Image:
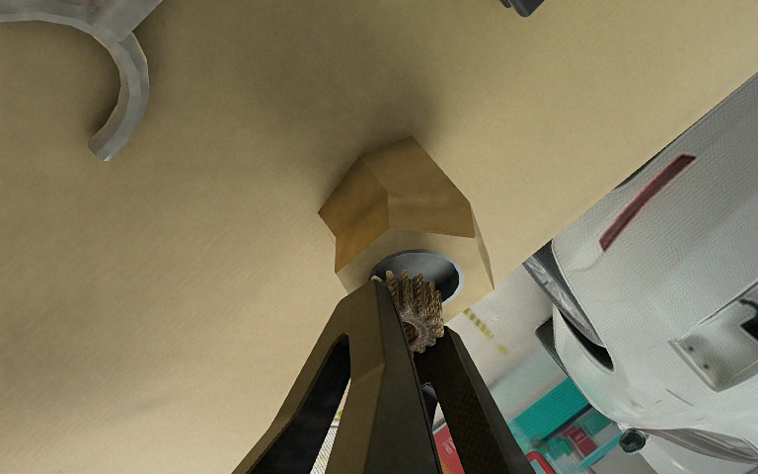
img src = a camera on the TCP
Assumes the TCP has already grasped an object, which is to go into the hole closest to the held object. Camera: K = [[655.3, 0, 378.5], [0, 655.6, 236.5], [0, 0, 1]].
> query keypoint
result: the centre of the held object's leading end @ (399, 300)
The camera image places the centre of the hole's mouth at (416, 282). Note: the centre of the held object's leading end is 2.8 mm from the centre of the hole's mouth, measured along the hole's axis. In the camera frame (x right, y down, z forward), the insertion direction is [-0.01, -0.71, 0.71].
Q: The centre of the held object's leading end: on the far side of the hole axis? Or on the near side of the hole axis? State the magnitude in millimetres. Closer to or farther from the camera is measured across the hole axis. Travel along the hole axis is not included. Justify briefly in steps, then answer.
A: Leading end at (399, 300), hole at (416, 282)
Gap along the axis ≈ 2.8 mm
Pushed straight in, it lands at (399, 291)
Its miss has a component of 8.4 px to the far side
Scale that way ≈ 2.58 px/mm
Offset = 8.4 / 2.58 = 3.3 mm
So: far side, 3.3 mm

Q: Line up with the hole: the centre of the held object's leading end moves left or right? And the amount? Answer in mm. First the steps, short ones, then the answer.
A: Leading end at (399, 300), hole at (416, 282)
Gap along the axis ≈ 2.8 mm
Pushed straight in, it lands at (399, 291)
Its miss has a component of 17.3 px left
Scale that way ≈ 3.97 px/mm
Offset = 17.3 / 3.97 = 4.4 mm
So: right, 4.4 mm

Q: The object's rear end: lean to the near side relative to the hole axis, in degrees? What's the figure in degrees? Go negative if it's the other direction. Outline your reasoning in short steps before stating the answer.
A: If it were straight, the object would be seen about 51° from end-on
It's seen about 46° from end-on
Its rear end leans 51 - 46 = 5° to the near side, so its leading end points to the far side
So: 5
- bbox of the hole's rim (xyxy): [372, 252, 459, 309]
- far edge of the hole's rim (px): (417, 309)
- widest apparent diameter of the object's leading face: 83 px
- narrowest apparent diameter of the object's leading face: 58 px
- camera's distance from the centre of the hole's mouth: 16.5 cm
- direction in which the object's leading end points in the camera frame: [0.00, -0.64, 0.76]
